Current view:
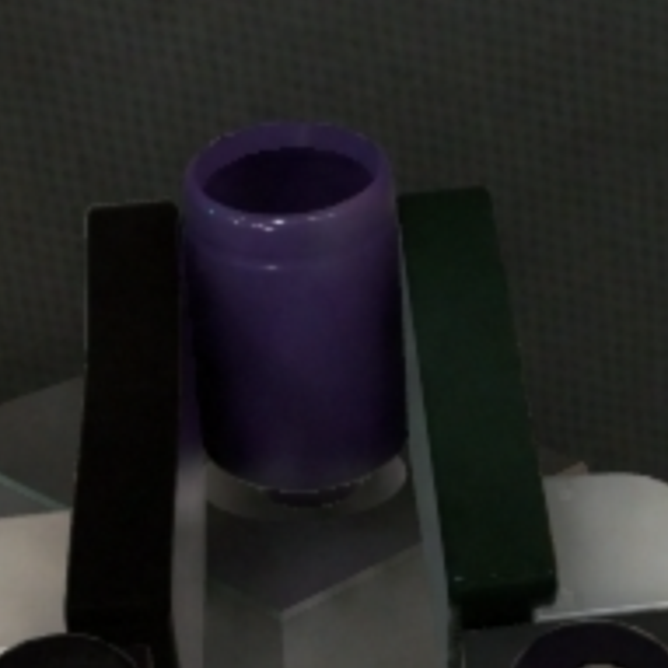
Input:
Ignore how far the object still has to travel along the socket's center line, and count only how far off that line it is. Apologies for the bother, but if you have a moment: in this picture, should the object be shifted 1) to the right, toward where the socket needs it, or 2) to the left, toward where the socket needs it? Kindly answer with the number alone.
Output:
2
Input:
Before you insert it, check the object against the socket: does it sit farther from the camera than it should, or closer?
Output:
Closer
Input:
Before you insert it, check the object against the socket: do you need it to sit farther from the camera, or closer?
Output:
Farther
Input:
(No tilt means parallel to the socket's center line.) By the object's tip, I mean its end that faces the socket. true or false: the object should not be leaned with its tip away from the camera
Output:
true
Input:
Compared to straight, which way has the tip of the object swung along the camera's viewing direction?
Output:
Away from the camera
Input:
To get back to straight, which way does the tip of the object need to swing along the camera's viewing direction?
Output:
Toward the camera
